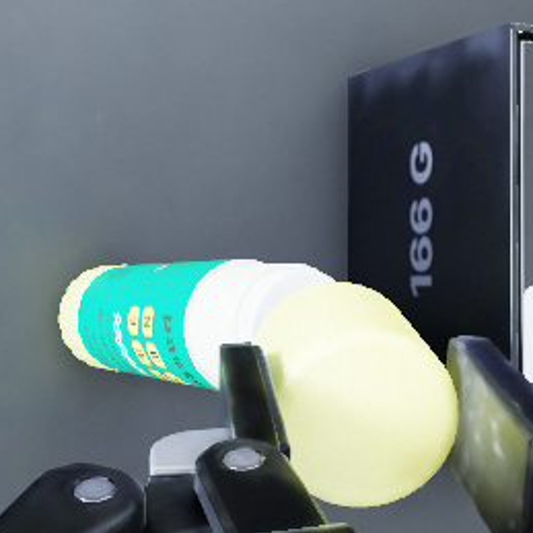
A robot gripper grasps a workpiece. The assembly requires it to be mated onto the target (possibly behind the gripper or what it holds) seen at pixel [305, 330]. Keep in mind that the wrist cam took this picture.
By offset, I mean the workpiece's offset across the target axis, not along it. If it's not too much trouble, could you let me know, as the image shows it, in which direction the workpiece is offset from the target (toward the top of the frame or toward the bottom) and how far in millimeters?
Toward the bottom of the frame, 5 mm
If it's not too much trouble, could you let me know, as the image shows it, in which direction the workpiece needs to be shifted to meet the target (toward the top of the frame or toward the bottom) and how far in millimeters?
Toward the top of the frame, 5 mm
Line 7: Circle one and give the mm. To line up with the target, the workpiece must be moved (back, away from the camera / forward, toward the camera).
Back, away from the camera, 1 mm
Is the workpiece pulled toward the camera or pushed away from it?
pulled
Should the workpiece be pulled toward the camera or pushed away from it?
pushed
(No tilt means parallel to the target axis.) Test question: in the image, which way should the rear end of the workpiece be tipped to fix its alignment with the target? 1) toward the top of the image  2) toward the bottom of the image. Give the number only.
1
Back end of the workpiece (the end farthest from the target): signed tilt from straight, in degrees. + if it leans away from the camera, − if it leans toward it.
-22°
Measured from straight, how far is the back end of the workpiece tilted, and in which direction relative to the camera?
22°, toward the camera
